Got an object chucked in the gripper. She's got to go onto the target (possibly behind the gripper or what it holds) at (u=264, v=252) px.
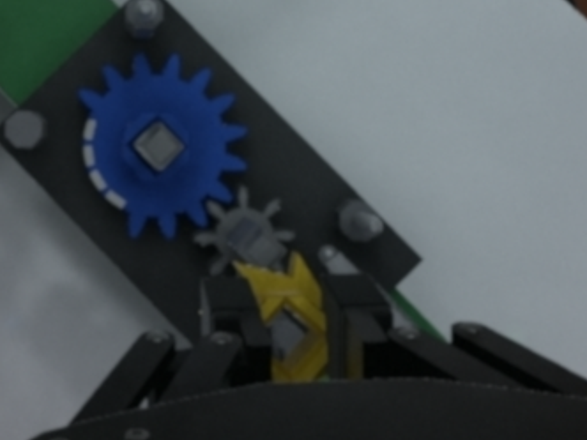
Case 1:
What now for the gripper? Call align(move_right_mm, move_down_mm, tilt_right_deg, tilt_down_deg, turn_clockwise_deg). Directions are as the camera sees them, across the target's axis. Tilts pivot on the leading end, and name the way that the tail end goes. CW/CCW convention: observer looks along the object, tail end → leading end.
align(1.3, -12.1, 0, 4, 0)
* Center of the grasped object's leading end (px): (277, 330)
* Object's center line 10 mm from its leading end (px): (285, 336)
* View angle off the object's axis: 11°
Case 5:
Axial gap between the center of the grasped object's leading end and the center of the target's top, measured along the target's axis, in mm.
Hard to tell when looking along the axis: roughly 17 to 42 mm. A side view would settle it.
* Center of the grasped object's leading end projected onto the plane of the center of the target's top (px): (259, 307)
